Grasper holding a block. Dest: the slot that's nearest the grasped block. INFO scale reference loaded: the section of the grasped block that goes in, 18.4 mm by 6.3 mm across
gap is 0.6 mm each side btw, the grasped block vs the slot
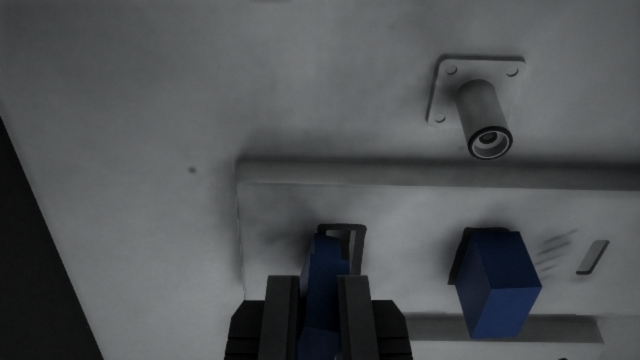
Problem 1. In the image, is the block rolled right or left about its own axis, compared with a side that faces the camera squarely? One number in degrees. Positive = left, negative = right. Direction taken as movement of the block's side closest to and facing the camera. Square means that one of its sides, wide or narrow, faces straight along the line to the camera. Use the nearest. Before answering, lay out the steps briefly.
Across its leading end, its midline runs from [304, 261] to [329, 266]
Square to the camera, that would run from [304, 264] to [329, 264]
So it's rolled about 16° right
Answer: -16
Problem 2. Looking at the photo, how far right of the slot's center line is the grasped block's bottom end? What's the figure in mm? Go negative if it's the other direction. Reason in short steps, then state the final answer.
Leading end at [317, 264], slot at [339, 255]
Gap along the axis ≈ 3.0 mm
Pushed straight in, it lands at [316, 254]
Its miss has a component of 22.2 px left
Scale that way ≈ 3.99 px/mm
Offset = 22.2 / 3.99 = 5.6 mm
Answer: -5.6
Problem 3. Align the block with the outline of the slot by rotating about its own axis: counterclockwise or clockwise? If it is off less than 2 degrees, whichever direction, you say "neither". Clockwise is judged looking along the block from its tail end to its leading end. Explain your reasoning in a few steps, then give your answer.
Across its leading end, its midline runs from [304, 261] to [329, 266]
Matched to the slot, that would run from [304, 264] to [329, 264]
So it's rolled about 13° clockwise
Answer: Counterclockwise
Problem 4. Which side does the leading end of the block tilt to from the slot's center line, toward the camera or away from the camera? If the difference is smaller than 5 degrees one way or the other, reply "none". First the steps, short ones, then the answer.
Leading end at [317, 264]
20 mm back along its center line: [317, 323]
If it were straight, that would be at [317, 336]
The difference has a component of 11.1 px toward the camera
At about 2.43 px/mm, that's 11.1 / 2.43 = 4.6 mm
Its tail end leans asin(4.6 / 20) = 13° that way, so its leading end points away from the camera
Answer: Away
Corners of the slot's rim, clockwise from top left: [326, 229], [357, 230], [351, 278], [322, 278]
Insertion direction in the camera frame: [-0.01, -0.70, 0.71]
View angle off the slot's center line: 52 degrees
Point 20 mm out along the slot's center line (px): [341, 325]
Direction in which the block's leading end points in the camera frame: [-0.01, -0.52, 0.85]
